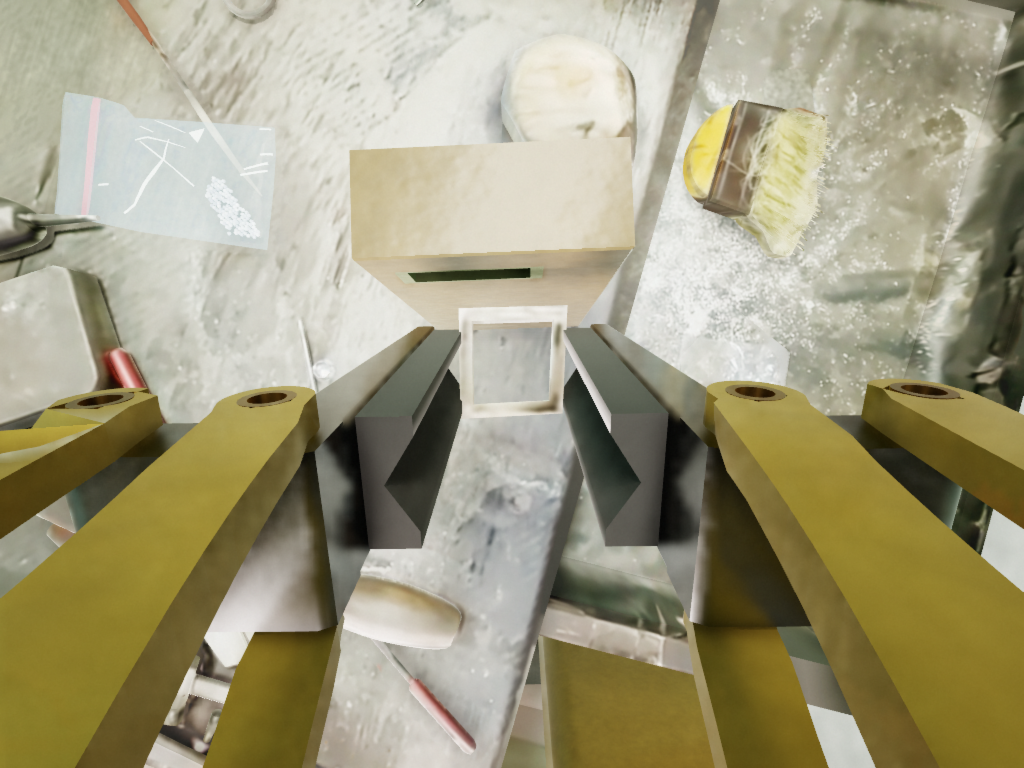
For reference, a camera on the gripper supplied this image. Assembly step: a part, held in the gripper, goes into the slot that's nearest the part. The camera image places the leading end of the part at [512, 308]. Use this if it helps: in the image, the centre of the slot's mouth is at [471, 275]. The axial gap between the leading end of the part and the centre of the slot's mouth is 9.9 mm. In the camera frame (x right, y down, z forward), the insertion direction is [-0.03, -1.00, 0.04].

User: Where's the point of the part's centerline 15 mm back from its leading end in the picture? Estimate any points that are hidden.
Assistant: [514, 365]

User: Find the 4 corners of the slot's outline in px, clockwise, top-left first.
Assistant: [407, 273], [530, 268], [530, 277], [415, 282]

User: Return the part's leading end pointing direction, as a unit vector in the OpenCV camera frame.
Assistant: [-0.03, -1.00, 0.00]

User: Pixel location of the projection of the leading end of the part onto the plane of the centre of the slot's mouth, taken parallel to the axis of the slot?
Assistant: [511, 271]

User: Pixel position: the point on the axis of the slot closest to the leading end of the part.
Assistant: [472, 312]

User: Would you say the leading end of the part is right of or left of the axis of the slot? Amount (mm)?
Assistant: 10.8 mm right

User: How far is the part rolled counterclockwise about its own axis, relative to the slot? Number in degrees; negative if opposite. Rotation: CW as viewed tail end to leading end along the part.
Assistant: -2

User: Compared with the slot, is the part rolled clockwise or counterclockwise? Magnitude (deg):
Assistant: 2 degrees clockwise

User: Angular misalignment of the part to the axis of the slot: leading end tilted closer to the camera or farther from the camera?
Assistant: Closer

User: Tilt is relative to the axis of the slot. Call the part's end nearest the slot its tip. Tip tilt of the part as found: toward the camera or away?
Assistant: As found, the tip is tilted 2° toward the camera.

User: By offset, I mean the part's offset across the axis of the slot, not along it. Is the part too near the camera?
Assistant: Yes

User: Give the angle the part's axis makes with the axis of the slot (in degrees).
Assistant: 2
